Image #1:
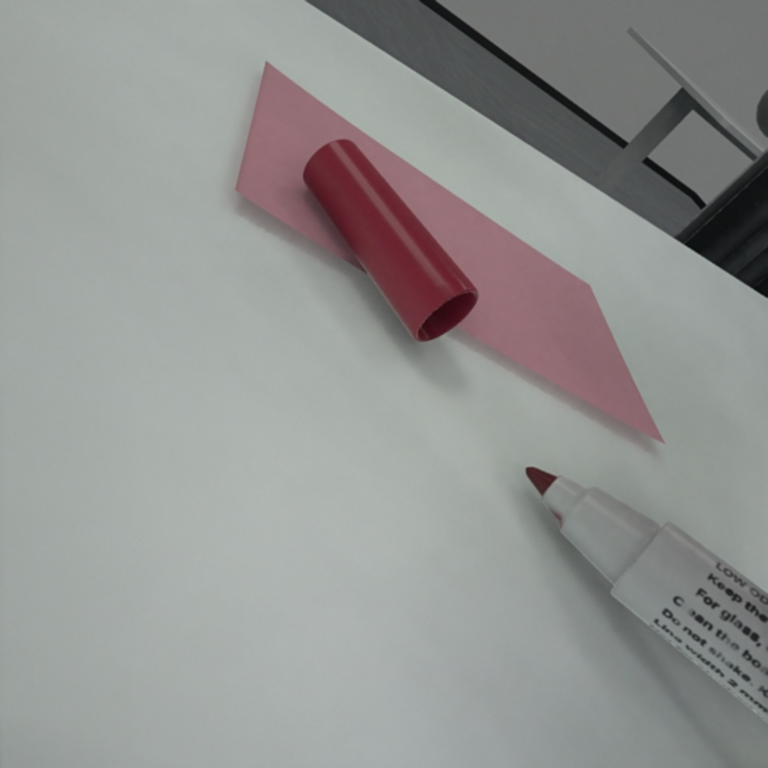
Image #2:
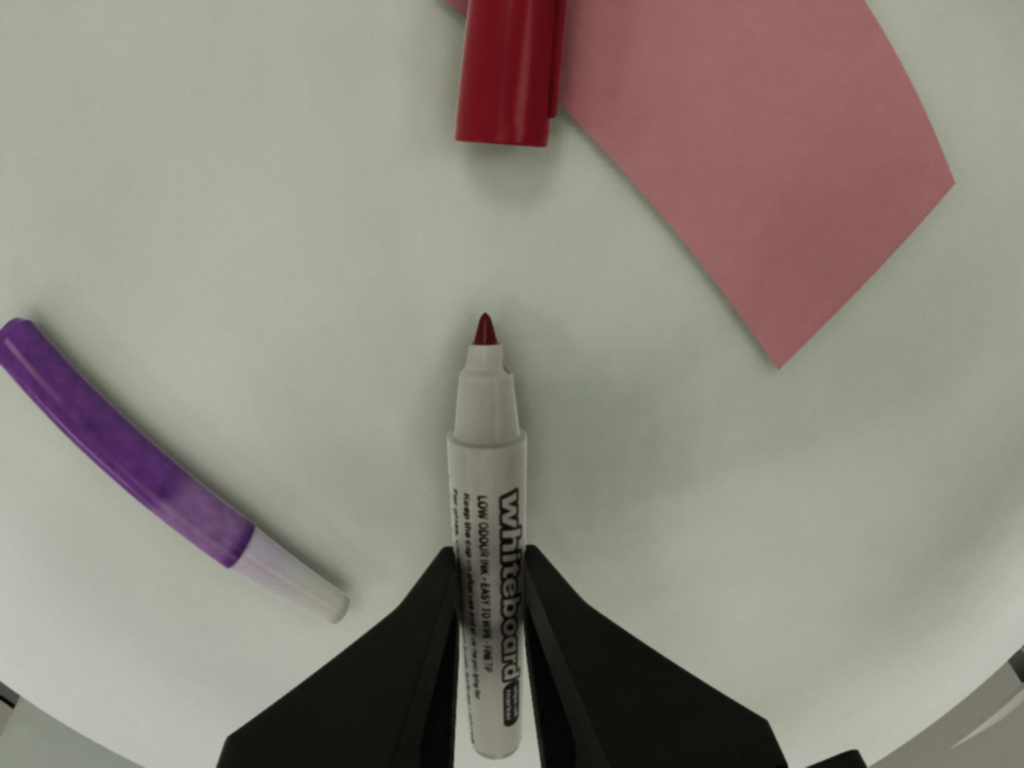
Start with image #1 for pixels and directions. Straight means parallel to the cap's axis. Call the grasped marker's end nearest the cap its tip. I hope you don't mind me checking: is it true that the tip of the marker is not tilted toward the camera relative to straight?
Yes
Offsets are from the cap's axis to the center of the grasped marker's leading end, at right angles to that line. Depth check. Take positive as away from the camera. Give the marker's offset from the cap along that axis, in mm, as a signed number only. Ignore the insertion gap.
+2.3
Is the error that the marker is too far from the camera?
Yes
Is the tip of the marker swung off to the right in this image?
No.
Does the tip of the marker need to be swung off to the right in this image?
Yes.
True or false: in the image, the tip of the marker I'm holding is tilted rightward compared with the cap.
False
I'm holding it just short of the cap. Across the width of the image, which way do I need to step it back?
To the right.
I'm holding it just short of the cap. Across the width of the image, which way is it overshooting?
To the left.
